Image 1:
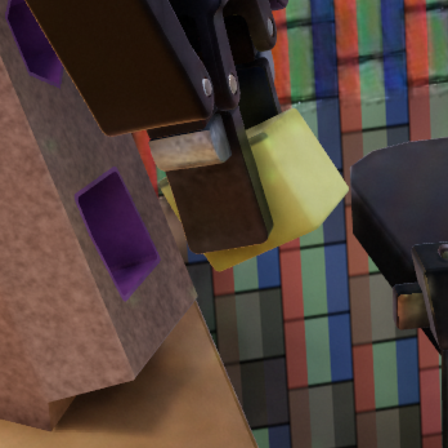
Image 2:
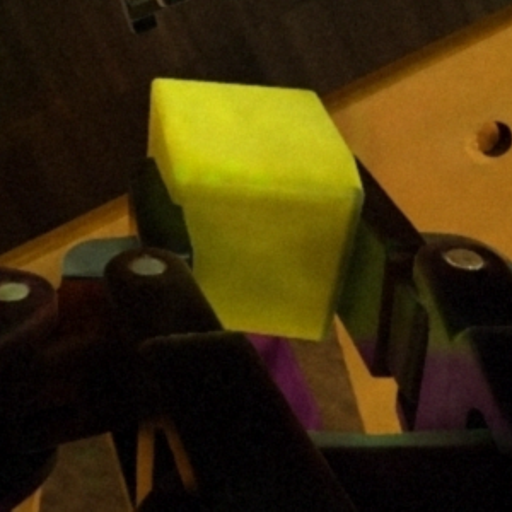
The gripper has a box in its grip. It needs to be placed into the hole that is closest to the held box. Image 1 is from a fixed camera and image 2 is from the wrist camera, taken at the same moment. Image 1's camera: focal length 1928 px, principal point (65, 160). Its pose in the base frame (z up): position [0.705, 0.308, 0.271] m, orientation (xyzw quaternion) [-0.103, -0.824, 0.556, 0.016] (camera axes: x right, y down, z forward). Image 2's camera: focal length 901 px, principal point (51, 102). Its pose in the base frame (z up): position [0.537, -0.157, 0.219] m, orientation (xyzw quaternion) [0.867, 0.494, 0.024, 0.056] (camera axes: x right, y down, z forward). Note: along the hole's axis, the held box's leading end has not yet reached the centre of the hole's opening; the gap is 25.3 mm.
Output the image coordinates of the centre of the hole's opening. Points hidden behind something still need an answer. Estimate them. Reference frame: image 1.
(118, 229)
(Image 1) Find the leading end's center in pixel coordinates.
(201, 211)
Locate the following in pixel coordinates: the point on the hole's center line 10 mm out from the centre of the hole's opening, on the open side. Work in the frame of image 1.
(150, 219)
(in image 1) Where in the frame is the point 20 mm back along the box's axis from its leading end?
(263, 182)
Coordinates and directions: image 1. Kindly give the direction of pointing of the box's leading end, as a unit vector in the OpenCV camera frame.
[-0.79, 0.39, 0.48]
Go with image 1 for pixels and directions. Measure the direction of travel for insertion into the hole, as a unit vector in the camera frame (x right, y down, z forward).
[-0.86, 0.28, 0.44]
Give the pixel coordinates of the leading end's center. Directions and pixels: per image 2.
(229, 276)
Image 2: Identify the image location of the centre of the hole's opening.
(220, 384)
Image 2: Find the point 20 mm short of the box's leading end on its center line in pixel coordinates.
(240, 195)
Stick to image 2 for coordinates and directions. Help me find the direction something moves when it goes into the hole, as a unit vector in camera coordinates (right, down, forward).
[0.03, 0.89, 0.46]
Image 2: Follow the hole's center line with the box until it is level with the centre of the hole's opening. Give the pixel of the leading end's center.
(221, 378)
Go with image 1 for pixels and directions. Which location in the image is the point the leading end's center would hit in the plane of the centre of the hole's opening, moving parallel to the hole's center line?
(120, 235)
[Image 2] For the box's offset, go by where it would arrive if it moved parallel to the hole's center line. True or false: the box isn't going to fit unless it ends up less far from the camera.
True
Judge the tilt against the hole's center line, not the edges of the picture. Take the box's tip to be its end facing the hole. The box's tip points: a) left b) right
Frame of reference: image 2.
a
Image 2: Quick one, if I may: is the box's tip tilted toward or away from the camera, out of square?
Away
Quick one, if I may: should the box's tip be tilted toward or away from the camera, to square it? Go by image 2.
Toward
